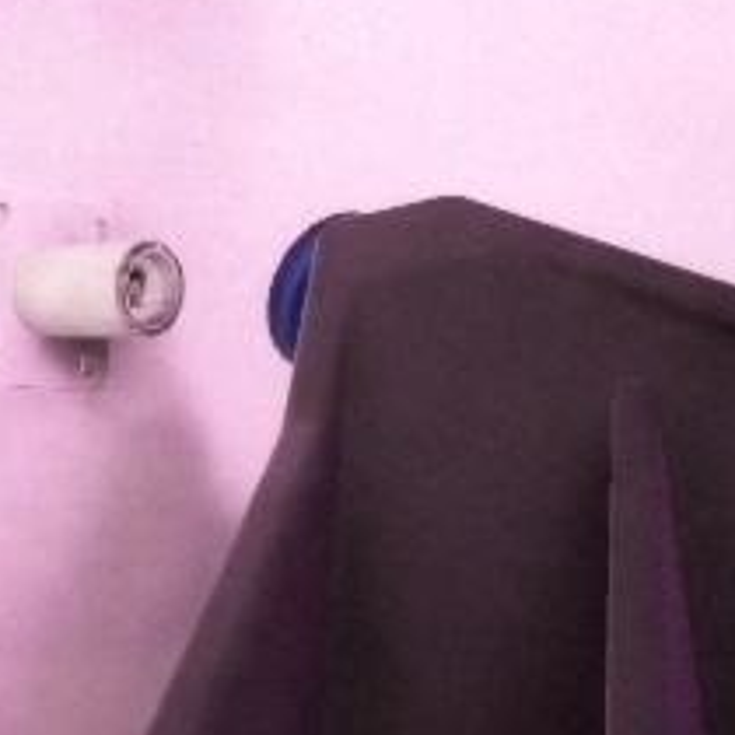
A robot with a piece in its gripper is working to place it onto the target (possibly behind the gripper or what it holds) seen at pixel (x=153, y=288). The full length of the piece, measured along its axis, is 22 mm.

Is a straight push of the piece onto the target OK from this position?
No. Swing the piece's back end 21° up in the image and 9° away from the camera, pivoting on its leading end. Then push it straight on.

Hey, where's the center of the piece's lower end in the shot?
[331, 289]

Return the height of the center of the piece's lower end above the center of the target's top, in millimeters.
21.7

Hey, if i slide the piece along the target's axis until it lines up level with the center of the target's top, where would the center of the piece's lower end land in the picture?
[154, 292]

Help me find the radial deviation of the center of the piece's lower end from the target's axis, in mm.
0.4
